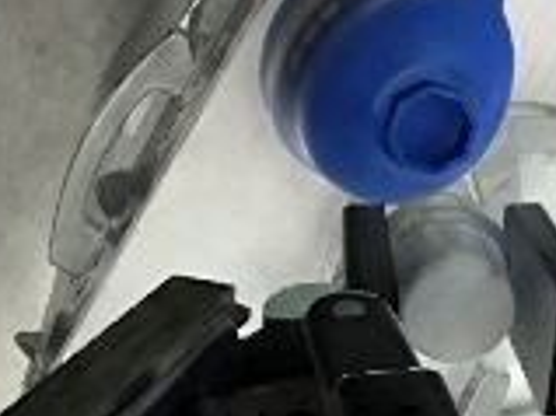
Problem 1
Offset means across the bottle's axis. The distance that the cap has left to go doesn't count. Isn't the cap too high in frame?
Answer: No

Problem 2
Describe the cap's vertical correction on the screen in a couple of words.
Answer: Move it up

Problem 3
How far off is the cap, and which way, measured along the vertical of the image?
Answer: 13.9 mm toward the bottom

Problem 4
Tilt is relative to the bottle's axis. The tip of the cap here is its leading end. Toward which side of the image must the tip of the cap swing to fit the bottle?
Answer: Left

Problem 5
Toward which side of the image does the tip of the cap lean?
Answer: Right

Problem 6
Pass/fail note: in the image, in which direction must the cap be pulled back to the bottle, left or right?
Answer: Right

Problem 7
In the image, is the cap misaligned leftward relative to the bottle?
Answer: Yes
